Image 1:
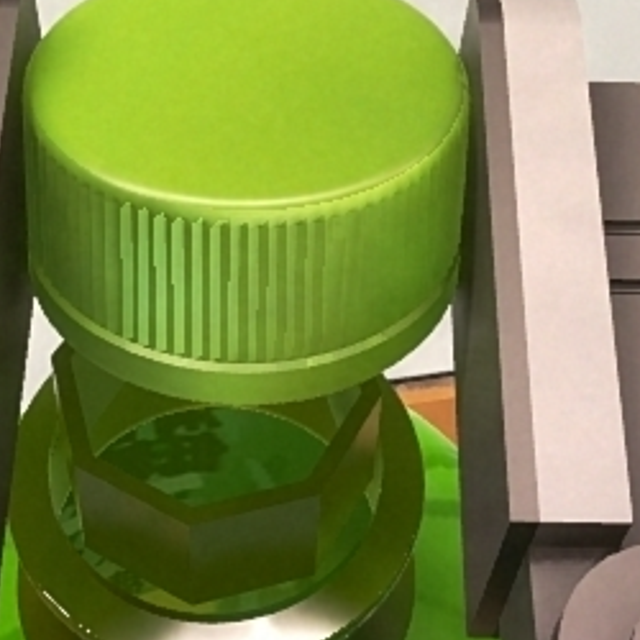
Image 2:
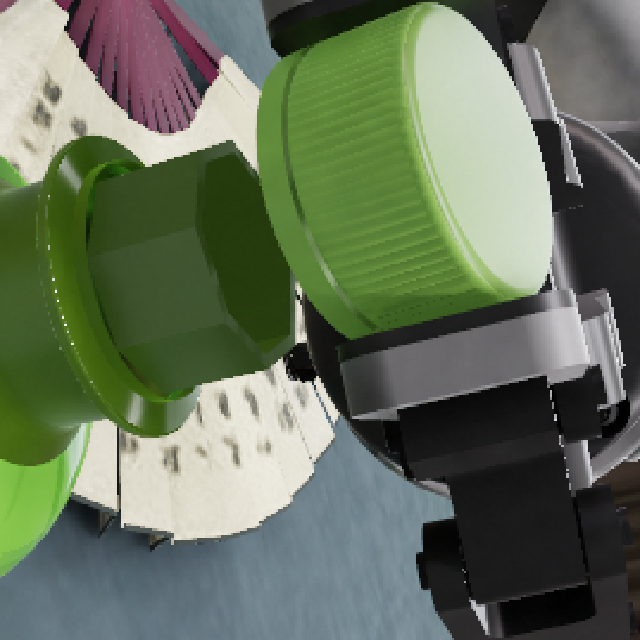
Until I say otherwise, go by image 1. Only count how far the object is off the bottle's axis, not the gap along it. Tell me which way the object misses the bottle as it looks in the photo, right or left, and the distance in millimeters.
Right, 2 millimeters
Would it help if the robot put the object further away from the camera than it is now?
No
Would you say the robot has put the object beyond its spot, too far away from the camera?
Yes
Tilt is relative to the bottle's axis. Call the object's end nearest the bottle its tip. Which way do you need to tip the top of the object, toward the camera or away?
toward
